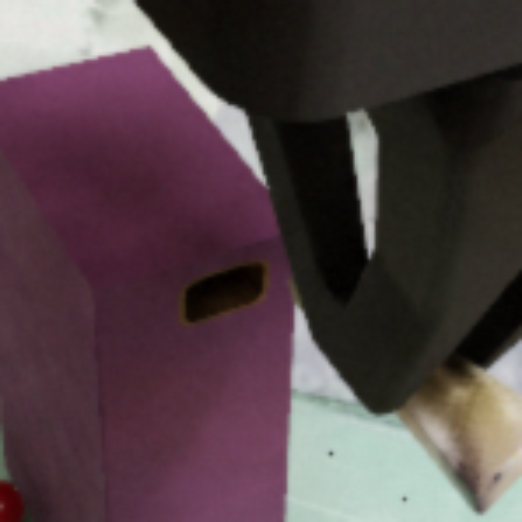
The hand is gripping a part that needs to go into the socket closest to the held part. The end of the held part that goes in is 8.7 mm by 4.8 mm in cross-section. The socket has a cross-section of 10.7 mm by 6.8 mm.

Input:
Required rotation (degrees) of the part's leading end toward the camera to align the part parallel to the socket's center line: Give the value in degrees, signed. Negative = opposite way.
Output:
+4
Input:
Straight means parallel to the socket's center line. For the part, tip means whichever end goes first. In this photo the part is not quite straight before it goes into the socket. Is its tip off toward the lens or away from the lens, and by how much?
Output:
Away from the lens, 4°
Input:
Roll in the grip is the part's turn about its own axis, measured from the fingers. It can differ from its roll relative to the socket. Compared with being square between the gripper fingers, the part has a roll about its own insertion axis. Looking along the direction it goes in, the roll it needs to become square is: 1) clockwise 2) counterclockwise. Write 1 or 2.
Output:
1
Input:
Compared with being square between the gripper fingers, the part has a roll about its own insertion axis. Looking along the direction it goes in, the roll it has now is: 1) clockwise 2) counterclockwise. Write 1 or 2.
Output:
2
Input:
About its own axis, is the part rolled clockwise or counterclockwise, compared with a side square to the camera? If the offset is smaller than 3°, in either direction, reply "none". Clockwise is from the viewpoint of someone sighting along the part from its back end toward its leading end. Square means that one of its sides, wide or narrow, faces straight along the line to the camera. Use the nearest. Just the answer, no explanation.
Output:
clockwise
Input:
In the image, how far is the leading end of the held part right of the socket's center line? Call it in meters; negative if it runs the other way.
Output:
+0.0088
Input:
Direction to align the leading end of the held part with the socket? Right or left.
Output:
left
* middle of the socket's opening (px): (224, 291)
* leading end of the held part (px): (304, 275)
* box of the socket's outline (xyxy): [184, 263, 264, 322]
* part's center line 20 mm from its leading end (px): (398, 360)
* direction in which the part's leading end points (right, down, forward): [-0.64, -0.45, 0.63]
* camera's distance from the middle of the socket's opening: 19.6 cm
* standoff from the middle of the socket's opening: 0.0049 m
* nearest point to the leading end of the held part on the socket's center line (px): (242, 315)
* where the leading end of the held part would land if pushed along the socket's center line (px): (286, 252)
